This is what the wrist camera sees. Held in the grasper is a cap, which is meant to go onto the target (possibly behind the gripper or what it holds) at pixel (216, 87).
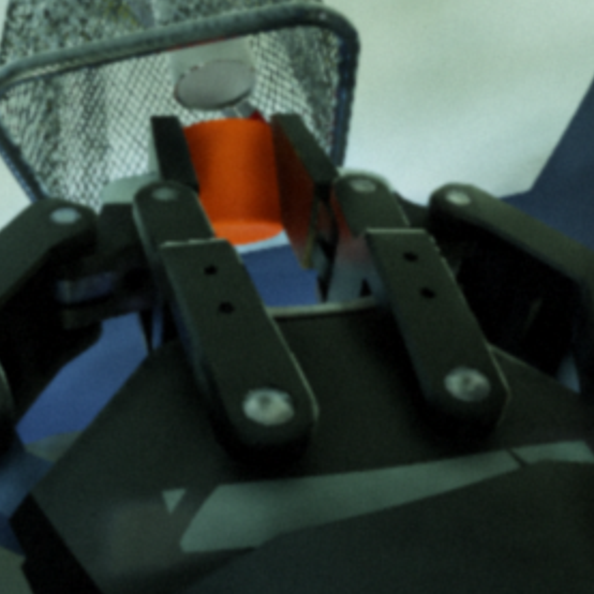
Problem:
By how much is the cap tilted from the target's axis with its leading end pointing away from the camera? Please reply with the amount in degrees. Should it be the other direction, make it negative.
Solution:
-11
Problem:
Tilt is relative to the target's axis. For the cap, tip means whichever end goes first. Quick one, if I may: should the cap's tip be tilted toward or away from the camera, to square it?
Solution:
Away
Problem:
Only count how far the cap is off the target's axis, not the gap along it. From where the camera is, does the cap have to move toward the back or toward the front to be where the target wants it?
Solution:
back
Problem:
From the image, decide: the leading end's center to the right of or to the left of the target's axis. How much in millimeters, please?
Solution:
Left, 2.0 mm
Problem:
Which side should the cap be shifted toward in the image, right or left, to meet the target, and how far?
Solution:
Right, 2.0 mm
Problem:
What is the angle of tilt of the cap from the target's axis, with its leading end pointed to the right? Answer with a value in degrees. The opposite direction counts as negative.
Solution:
6
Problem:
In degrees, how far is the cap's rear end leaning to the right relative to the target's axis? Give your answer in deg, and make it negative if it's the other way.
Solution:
-6
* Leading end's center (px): (220, 138)
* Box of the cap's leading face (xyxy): [166, 117, 273, 156]
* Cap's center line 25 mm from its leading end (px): (229, 235)
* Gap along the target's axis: 17.9 mm
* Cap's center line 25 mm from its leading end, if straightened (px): (238, 227)
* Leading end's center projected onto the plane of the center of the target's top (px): (208, 82)
